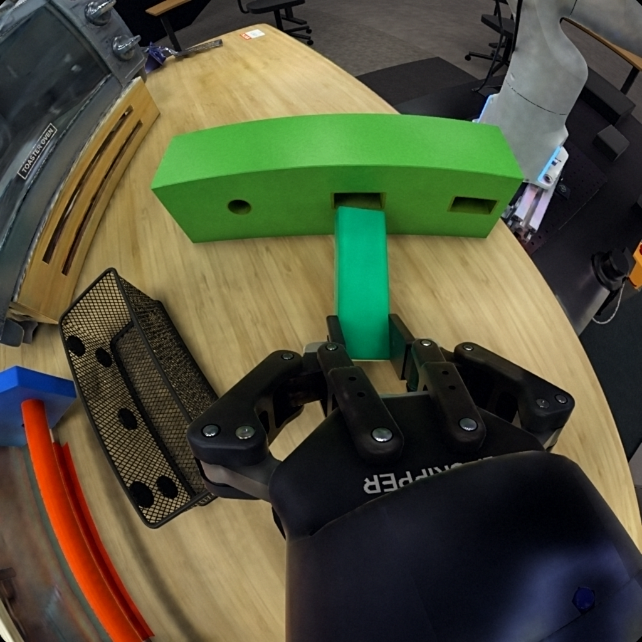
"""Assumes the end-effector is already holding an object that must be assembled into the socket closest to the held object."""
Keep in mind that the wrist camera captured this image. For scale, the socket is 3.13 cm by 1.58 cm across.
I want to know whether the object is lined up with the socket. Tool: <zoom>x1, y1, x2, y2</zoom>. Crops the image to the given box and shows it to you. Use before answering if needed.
<zoom>200, 140, 480, 420</zoom>
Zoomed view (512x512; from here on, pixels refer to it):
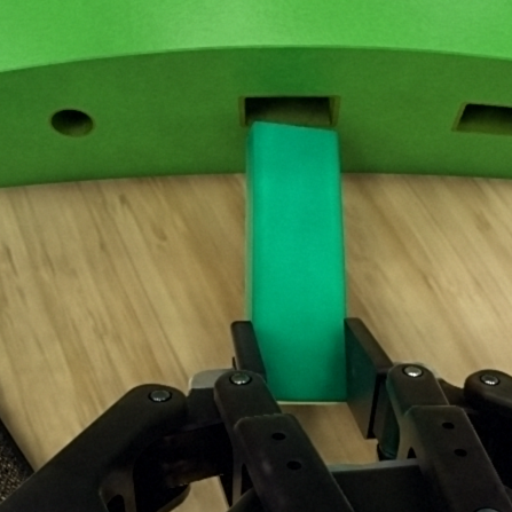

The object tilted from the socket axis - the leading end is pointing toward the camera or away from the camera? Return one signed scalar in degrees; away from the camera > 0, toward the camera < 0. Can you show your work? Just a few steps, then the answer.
If it were straight, the object would be seen about 52° from end-on
It's seen about 60° from end-on
Its back end leans 60 - 52 = 8° away from the camera, so its leading end points toward the camera
Final answer: -8

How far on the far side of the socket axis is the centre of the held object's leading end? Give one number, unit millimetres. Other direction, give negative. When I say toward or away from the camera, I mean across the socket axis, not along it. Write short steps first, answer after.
Leading end at (291, 134), socket at (289, 111)
Gap along the axis ≈ 9.1 mm
Pushed straight in, it lands at (290, 115)
Its miss has a component of 3.5 px away from the camera
Scale that way ≈ 1.8 px/mm
Offset = 3.5 / 1.8 = 1.9 mm
Final answer: 1.9

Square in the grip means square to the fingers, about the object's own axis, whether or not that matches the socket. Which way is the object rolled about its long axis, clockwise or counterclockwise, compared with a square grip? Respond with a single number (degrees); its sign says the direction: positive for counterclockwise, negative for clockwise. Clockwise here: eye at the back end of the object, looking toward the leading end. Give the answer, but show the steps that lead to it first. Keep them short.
Across its leading end, its midline runs from (249, 130) to (331, 140)
Square in the fingers, that would run from (248, 132) to (333, 137)
So it's rolled about 6° clockwise
Final answer: -6

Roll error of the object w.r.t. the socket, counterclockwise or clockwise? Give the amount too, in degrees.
13° clockwise

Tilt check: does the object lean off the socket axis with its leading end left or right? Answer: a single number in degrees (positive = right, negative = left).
1

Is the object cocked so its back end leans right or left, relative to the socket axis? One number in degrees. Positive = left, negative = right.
1

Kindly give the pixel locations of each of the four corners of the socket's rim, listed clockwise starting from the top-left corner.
(243, 97), (335, 97), (331, 125), (245, 126)

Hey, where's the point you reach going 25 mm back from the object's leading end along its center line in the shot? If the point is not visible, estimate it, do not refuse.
(293, 200)

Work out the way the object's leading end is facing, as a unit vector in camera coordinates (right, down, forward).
[0.02, -0.98, 0.18]

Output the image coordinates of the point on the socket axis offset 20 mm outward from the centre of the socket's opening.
(291, 157)

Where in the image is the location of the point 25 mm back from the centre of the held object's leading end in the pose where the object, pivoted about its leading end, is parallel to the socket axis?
(294, 195)

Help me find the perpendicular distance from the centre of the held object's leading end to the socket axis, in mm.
1.9
